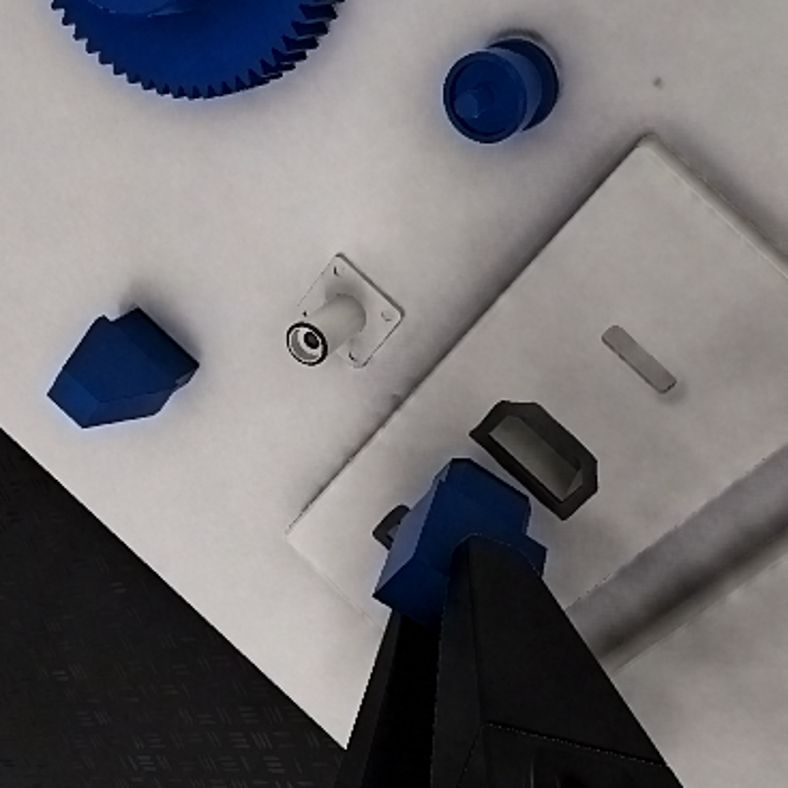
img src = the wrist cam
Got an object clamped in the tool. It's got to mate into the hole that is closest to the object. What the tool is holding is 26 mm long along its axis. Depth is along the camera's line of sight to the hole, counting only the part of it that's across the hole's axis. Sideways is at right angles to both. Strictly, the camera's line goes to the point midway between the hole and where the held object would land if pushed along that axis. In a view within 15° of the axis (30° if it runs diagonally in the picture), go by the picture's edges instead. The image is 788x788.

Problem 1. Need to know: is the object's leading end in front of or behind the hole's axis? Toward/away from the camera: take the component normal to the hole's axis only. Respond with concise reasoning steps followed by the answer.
Leading end at [486, 490], hole at [540, 455]
Gap along the axis ≈ 11.9 mm
Pushed straight in, it lands at [509, 455]
Its miss has a component of 17.3 px away from the viewer
Scale that way ≈ 4.47 px/mm
Offset = 17.3 / 4.47 = 3.9 mm
=> Behind
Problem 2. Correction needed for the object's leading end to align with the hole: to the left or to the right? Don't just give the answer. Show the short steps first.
Leading end at [486, 490], hole at [540, 455]
Gap along the axis ≈ 11.9 mm
Pushed straight in, it lands at [509, 455]
Its miss has a component of 26.1 px to the left
Scale that way ≈ 5.53 px/mm
Offset = 26.1 / 5.53 = 4.7 mm
=> Right
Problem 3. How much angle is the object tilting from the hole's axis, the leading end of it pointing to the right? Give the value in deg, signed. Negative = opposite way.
-13
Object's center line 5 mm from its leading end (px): [480, 511]
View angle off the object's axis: 44°
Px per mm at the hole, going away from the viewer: 4.5
